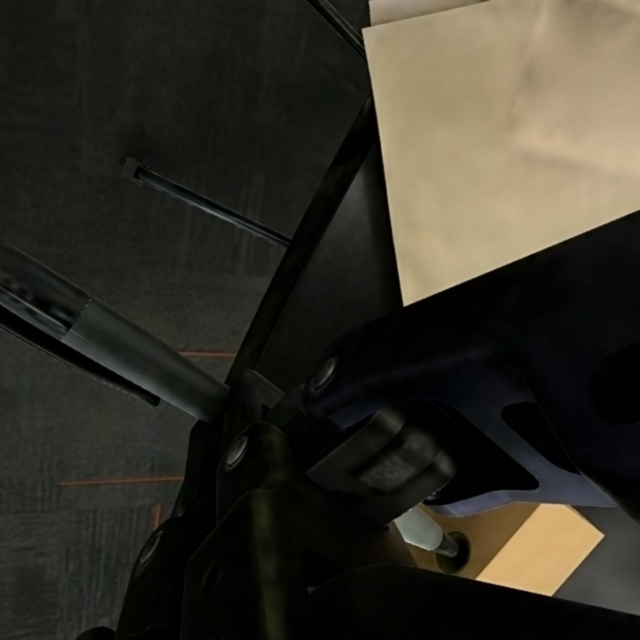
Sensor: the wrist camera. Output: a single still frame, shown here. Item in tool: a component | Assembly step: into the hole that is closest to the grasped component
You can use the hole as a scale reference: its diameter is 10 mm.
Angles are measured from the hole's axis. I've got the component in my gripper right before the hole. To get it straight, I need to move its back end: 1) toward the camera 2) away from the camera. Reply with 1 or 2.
1

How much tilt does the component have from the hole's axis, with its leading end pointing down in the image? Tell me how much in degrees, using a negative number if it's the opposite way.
+2

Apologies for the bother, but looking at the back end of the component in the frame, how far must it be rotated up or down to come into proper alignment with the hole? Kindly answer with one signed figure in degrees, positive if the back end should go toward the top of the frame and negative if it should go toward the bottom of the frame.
-2°

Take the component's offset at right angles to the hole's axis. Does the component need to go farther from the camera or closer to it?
Farther from the camera, by 1.7 mm.
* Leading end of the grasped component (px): [453, 549]
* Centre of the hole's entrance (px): [453, 552]
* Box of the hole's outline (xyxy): [438, 533, 468, 571]
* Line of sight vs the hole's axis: 38°
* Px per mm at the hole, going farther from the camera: 3.1
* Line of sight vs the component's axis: 44°
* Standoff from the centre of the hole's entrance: 2.5 mm
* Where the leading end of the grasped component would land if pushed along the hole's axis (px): [458, 552]
